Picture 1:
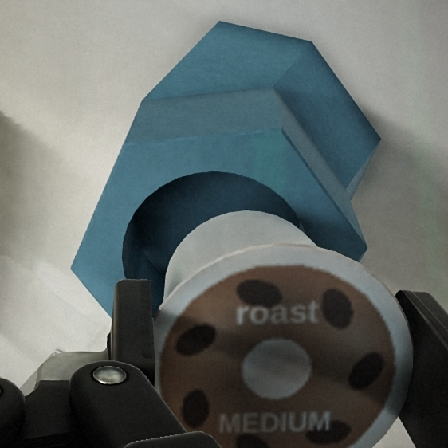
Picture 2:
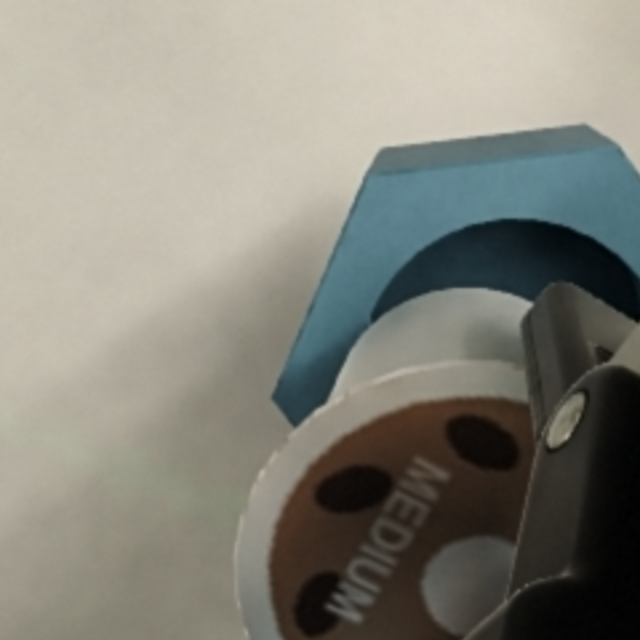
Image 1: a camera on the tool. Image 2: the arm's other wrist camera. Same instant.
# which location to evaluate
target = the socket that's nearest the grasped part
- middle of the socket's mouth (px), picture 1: (213, 259)
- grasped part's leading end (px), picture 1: (242, 283)
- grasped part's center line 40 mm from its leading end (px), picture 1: (272, 363)
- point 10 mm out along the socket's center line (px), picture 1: (212, 277)
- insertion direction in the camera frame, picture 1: [0.15, -0.40, 0.91]
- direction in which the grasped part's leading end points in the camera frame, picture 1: [0.02, -0.34, 0.94]
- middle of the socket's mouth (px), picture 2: (515, 371)
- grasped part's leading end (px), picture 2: (467, 406)
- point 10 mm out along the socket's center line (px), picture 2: (519, 391)
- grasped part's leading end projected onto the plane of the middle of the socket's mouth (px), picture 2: (467, 398)
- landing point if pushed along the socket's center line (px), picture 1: (242, 275)
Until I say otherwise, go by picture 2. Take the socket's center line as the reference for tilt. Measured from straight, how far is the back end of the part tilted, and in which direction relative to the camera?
8°, away from the camera
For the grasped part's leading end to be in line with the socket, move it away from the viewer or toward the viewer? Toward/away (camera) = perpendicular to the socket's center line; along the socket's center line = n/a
toward
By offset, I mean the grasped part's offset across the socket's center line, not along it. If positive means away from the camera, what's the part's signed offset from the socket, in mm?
+3 mm
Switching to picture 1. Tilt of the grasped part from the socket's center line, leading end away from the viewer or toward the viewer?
away
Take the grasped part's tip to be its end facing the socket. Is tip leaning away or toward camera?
away
